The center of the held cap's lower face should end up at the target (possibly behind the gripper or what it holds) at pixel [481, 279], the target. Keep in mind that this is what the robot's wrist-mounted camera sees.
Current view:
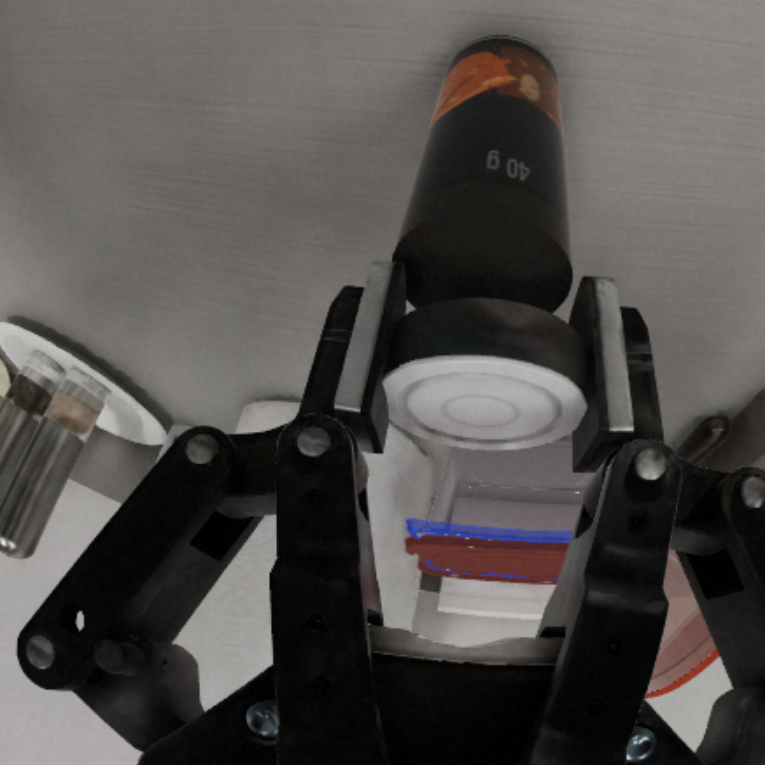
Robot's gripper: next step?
Shift the held cap 3 mm left and 4 mm toward the camera. Then guide it straight on.

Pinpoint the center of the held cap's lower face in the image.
[485, 357]

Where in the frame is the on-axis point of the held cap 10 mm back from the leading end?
[481, 400]

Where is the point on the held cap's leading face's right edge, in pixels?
[583, 363]

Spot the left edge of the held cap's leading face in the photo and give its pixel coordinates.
[387, 346]

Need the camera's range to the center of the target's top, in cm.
11.9 cm

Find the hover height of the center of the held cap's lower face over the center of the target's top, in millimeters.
18

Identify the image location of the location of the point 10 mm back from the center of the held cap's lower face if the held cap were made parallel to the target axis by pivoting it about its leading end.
[480, 399]

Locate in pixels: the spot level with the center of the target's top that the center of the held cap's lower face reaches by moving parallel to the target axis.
[492, 291]
